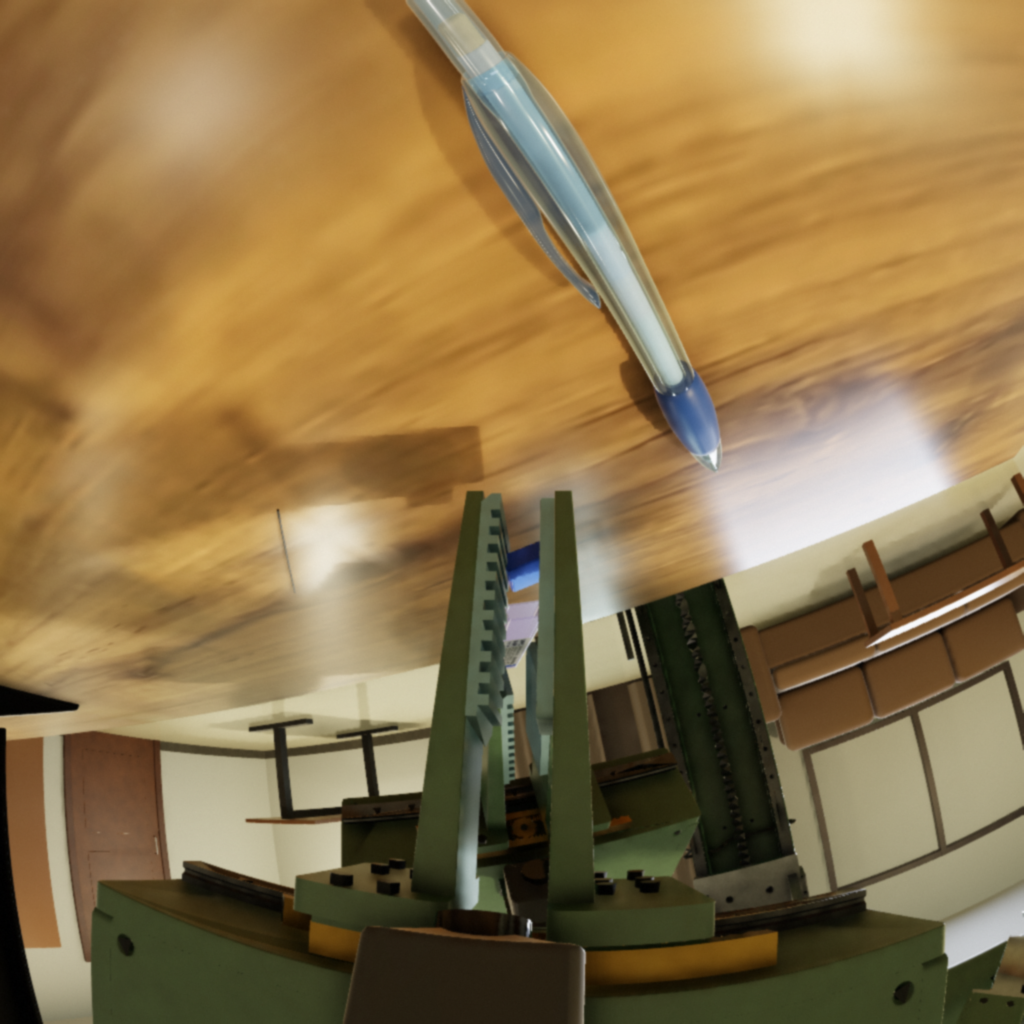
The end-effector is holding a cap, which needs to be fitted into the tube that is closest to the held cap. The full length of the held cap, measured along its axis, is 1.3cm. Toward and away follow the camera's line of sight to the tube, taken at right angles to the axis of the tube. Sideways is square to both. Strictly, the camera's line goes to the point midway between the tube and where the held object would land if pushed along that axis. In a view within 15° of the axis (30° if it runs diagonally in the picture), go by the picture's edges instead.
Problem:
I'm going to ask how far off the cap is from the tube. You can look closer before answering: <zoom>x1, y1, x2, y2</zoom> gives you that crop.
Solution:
<zoom>470, 540, 580, 650</zoom>
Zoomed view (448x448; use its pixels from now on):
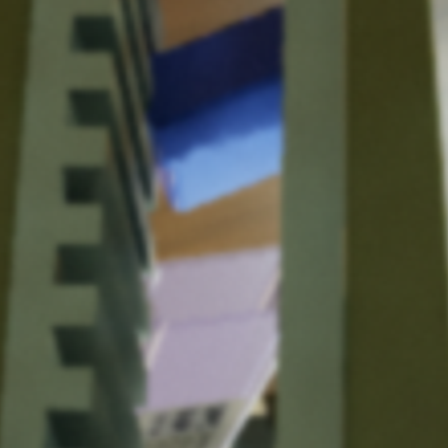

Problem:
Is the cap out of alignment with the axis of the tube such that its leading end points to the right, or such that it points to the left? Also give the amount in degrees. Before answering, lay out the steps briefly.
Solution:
Leading end at (233, 167)
10 mm back along its center line: (224, 86)
If it were straight, that would be at (255, 107)
The difference has a component of 36.5 px to the left
At about 17.11 px/mm, that's 36.5 / 17.11 = 2.1 mm
Its tail end leans asin(2.1 / 10) = 12° that way, so its leading end points to the right
Answer: 12 degrees right

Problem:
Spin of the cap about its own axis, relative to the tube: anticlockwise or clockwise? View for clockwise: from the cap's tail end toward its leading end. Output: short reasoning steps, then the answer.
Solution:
Across its leading end, its midline runs from (164, 195) to (301, 139)
Matched to the tube, that would run from (160, 181) to (306, 153)
So it's rolled about 13° anticlockwise
Answer: Anticlockwise

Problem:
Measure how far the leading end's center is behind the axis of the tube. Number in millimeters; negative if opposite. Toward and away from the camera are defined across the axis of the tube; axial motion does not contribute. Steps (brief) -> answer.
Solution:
Leading end at (233, 167), tube at (227, 287)
Gap along the axis ≈ 6.7 mm
Pushed straight in, it lands at (220, 203)
Its miss has a component of 75.5 px away from the viewer
Scale that way ≈ 14.45 px/mm
Offset = 75.5 / 14.45 = 5.2 mm
Answer: 5.2

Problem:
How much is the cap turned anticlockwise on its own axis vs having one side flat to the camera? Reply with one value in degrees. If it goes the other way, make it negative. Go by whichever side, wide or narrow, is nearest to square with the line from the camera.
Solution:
18

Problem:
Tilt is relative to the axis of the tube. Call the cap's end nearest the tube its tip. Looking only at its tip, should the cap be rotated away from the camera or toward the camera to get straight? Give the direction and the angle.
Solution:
Away from the camera, 4°

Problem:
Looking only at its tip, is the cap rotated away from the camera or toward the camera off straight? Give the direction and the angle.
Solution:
Toward the camera, 4°

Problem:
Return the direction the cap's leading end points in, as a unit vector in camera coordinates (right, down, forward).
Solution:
[0.08, 0.58, 0.81]
